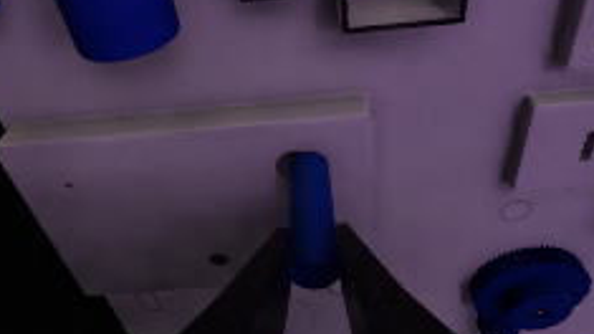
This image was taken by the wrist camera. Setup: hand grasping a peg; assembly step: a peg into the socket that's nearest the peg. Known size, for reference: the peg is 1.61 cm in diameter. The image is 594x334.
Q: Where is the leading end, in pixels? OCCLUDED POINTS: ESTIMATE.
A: [308, 165]
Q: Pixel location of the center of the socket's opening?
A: [296, 166]
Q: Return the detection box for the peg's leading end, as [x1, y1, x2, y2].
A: [289, 150, 328, 179]
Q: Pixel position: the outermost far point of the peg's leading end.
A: [309, 179]
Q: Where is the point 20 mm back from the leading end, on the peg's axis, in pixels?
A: [311, 203]
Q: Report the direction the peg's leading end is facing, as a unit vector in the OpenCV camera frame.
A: [-0.02, -0.57, 0.82]
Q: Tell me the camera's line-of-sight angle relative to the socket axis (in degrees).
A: 45
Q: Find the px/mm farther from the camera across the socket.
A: 1.8
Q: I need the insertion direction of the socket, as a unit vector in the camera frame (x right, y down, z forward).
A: [-0.01, -0.56, 0.83]
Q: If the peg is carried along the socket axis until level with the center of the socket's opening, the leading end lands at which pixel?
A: [308, 162]
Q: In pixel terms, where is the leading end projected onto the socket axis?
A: [296, 169]
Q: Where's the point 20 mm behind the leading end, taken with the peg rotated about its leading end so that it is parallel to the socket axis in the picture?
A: [311, 203]
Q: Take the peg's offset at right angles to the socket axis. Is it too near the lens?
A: Yes
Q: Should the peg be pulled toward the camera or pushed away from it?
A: pushed
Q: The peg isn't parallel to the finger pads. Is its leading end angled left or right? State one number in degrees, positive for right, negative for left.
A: -1
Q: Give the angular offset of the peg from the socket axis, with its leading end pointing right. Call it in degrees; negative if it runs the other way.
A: 0
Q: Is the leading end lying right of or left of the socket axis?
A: right
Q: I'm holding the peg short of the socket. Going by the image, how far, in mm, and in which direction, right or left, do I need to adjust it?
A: 5.3 mm, left
